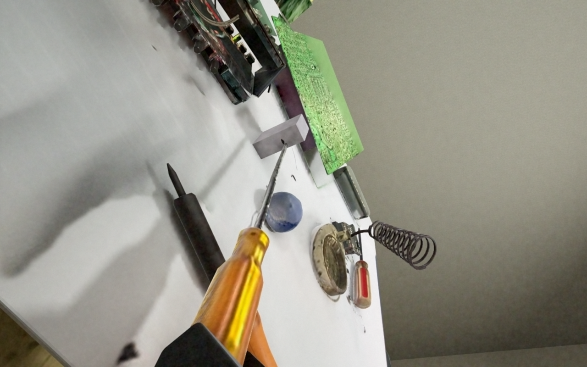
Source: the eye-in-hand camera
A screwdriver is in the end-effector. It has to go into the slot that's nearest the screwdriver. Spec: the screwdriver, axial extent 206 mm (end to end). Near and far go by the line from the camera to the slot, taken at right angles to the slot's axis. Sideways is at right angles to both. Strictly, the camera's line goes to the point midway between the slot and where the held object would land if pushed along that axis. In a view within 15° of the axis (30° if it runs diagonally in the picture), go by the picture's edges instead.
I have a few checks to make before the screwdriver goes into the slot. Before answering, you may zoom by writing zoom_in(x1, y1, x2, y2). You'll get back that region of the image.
zoom_in(230, 90, 330, 190)
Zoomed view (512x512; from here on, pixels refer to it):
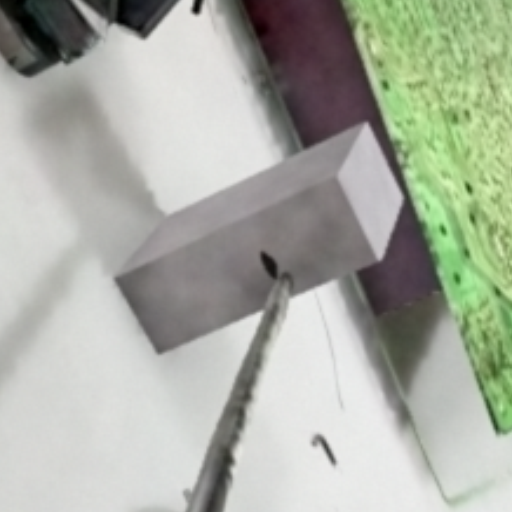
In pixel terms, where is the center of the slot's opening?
(269, 264)
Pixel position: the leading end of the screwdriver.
(289, 275)
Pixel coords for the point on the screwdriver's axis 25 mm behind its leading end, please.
(267, 334)
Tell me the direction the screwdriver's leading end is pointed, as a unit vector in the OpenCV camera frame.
[0.13, -0.54, 0.83]
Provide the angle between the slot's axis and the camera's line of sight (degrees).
23.0°
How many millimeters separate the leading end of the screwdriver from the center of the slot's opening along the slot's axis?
0 mm
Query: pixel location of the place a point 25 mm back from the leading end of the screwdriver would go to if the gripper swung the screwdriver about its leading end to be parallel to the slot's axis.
(262, 325)
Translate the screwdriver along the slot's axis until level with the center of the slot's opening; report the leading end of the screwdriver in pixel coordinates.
(289, 274)
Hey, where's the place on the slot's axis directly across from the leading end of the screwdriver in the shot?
(269, 265)
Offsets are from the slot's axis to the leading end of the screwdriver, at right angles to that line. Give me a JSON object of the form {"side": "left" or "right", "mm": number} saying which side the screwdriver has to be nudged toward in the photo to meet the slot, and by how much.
{"side": "left", "mm": 4}
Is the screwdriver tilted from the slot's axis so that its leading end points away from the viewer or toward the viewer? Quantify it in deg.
toward, 2.3°
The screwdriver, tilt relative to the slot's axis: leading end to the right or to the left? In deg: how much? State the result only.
left, 3.4°
